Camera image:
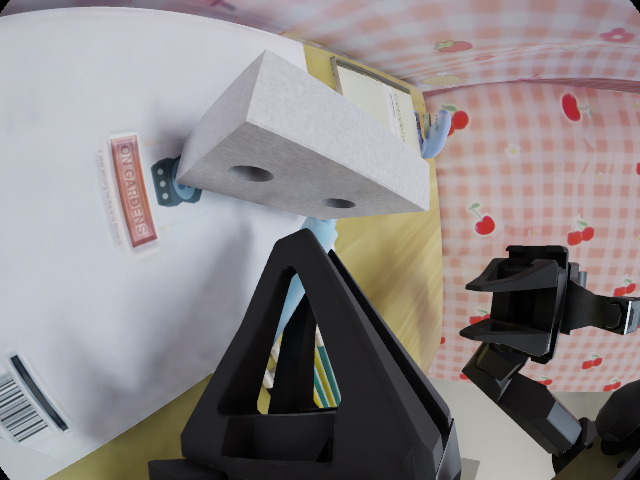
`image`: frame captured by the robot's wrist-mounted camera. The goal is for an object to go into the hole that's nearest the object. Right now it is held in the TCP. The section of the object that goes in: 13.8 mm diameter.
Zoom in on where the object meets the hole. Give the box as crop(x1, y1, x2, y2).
crop(250, 160, 380, 290)
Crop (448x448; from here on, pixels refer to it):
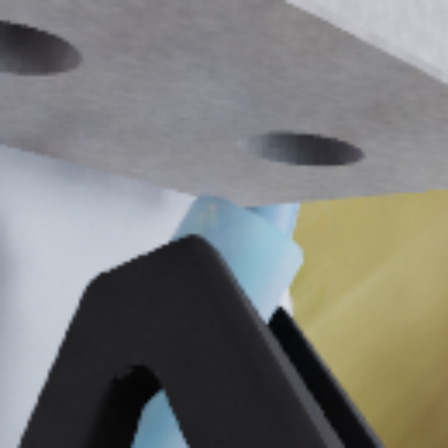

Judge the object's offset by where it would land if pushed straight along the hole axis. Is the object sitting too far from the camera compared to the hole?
No

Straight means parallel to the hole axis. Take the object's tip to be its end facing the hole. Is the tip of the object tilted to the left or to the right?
The tip is tilted to the right.

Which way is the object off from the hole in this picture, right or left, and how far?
Left, 4.8 mm

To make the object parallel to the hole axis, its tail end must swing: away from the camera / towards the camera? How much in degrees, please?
4° away

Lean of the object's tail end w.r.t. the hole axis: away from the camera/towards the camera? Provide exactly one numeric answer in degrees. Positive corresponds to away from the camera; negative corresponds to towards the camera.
-4

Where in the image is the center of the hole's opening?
[300, 150]

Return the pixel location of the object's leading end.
[250, 226]

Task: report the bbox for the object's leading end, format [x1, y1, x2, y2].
[197, 191, 305, 259]

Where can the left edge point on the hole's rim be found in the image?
[237, 143]

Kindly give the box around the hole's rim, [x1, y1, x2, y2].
[238, 132, 364, 166]

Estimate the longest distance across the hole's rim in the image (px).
127

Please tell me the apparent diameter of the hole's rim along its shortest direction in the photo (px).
32

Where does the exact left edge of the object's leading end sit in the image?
[197, 196]

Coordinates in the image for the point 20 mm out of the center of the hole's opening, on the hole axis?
[283, 320]

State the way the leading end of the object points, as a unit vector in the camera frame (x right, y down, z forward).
[0.50, -0.85, 0.16]

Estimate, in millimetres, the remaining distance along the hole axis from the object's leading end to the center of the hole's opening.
10.3 mm

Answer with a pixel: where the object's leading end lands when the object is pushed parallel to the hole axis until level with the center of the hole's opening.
[260, 136]

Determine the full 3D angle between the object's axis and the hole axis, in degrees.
24
